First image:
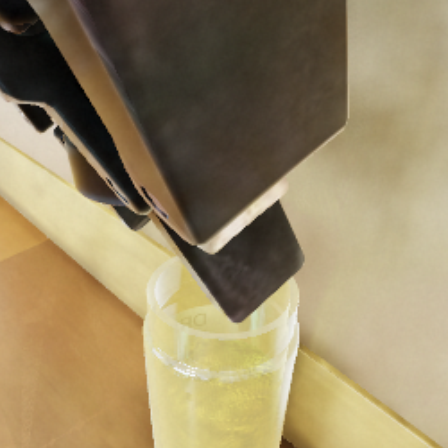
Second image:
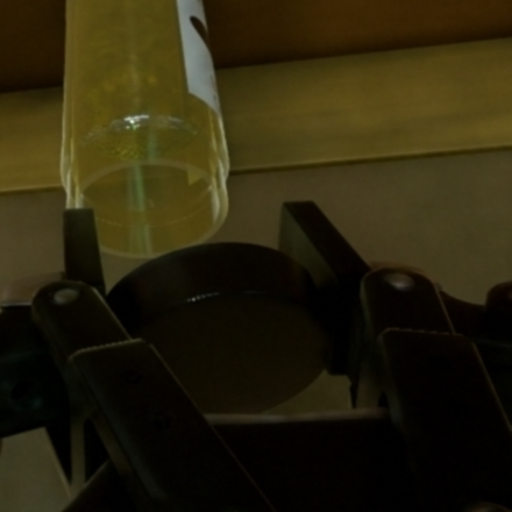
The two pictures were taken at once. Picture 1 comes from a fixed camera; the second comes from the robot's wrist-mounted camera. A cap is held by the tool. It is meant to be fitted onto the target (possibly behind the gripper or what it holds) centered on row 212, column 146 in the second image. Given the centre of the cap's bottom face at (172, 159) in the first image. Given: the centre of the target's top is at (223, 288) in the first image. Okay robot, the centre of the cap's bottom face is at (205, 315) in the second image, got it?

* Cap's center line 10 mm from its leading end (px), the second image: (215, 358)
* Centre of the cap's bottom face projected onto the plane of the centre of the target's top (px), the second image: (190, 188)
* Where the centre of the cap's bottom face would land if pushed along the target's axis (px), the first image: (173, 280)
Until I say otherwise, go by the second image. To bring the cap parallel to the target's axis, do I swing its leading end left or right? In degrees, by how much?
6 degrees right
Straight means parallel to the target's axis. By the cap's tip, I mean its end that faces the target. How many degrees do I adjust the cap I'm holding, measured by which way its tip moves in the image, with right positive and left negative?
6°
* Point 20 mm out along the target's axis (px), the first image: (226, 219)
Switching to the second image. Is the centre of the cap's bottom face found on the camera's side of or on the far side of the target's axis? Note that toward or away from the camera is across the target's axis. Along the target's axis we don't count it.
Camera's side
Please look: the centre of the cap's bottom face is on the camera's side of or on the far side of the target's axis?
Camera's side
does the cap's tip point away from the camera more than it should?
yes
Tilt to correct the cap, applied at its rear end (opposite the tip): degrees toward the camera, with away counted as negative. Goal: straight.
-6°
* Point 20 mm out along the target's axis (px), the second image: (151, 283)
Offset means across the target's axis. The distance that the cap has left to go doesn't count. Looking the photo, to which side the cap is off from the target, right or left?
Right
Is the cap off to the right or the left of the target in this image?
The right
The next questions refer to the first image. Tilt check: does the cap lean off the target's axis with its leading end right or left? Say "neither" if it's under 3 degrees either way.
Right
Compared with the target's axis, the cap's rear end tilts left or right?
Left
